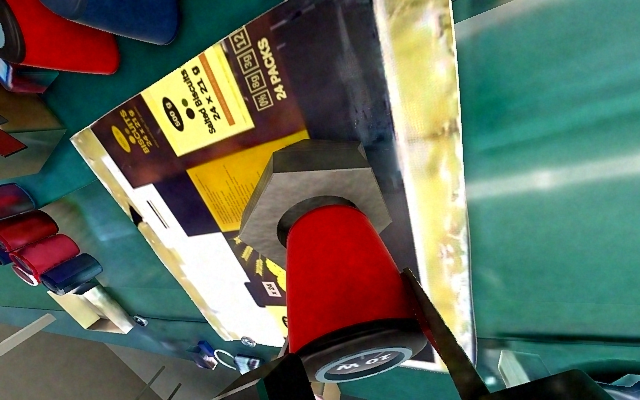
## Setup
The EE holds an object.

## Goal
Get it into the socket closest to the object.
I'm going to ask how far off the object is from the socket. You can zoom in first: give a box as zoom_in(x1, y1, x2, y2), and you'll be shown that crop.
zoom_in(190, 140, 450, 400)
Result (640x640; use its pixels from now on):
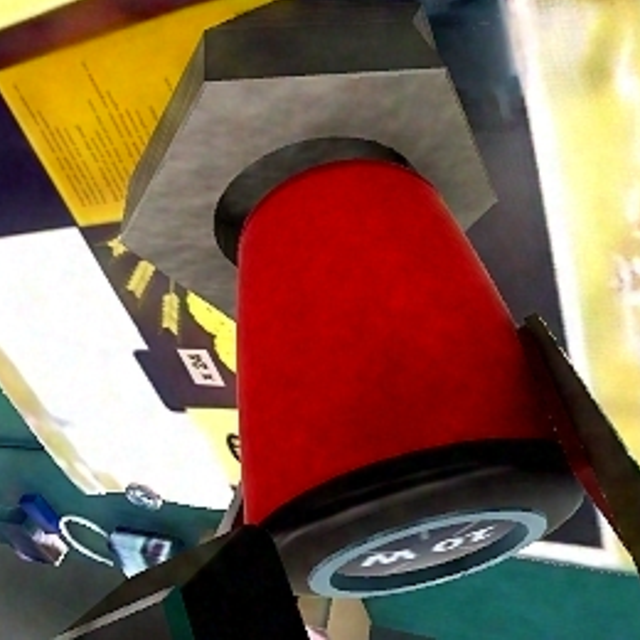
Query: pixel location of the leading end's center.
(343, 239)
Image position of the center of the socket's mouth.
(321, 220)
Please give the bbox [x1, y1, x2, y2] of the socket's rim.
[213, 136, 422, 284]
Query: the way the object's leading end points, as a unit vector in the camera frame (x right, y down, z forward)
[-0.16, -0.59, 0.79]
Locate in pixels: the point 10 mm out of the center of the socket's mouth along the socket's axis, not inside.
(326, 241)
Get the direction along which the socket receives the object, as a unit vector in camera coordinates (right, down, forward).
[-0.18, -0.63, 0.75]
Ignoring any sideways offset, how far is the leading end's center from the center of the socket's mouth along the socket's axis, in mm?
10.0 mm
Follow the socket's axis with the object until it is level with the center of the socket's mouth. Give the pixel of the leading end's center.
(337, 218)
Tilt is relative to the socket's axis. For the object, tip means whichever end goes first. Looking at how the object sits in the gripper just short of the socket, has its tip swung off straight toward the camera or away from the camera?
Its tip has swung 3° away from the camera.
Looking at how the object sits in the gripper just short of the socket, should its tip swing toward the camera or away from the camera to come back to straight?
Its tip should swing 3° toward the camera.
